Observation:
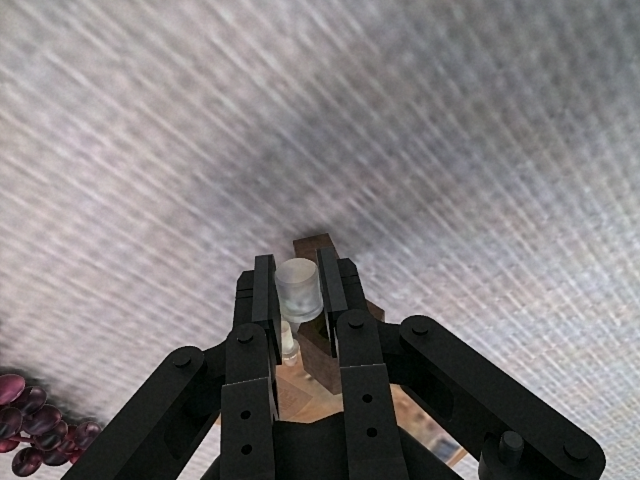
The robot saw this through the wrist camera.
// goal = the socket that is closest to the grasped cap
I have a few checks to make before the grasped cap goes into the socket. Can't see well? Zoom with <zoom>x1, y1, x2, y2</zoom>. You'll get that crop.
<zoom>200, 160, 410, 370</zoom>
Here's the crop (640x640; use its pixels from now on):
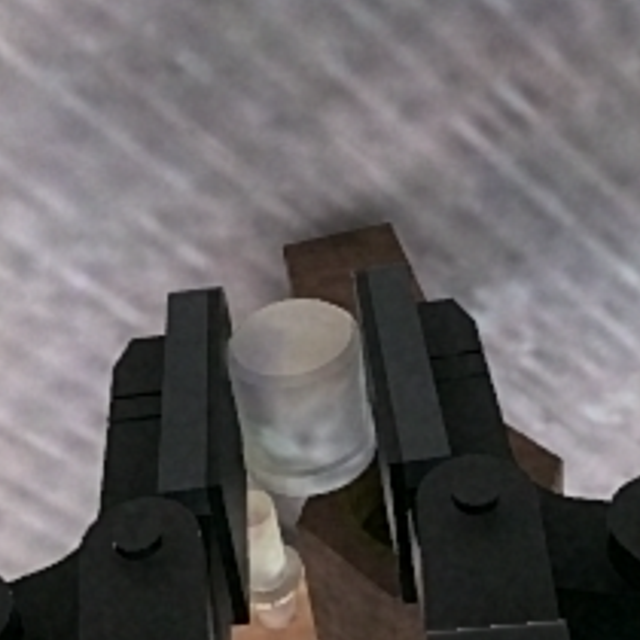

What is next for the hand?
Tilt the grasped cap's rear end 4° towards the camera, pivoting on its leading end. Move the grasped cap 14.8 mm right. Then slide it straight in.
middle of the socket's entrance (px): (430, 489)
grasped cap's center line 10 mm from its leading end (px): (301, 389)
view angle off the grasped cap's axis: 48°
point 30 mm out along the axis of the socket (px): (413, 320)
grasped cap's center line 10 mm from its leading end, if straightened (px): (300, 393)
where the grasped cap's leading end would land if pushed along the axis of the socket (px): (320, 508)
